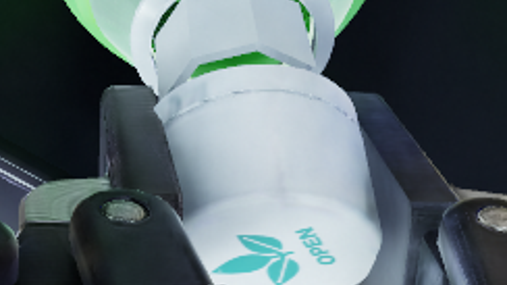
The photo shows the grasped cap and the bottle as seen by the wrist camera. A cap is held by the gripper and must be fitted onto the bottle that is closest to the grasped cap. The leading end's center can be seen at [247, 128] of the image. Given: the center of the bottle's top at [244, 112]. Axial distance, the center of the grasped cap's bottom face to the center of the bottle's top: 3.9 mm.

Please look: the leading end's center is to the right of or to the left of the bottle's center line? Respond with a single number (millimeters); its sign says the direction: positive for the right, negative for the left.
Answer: +0.1
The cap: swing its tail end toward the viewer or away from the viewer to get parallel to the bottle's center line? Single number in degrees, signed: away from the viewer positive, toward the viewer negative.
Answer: -15
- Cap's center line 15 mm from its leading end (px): [261, 220]
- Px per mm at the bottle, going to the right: 7.0
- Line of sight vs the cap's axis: 54 deg
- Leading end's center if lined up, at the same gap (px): [247, 129]
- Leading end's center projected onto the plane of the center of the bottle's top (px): [244, 111]
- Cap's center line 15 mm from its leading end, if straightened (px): [260, 201]
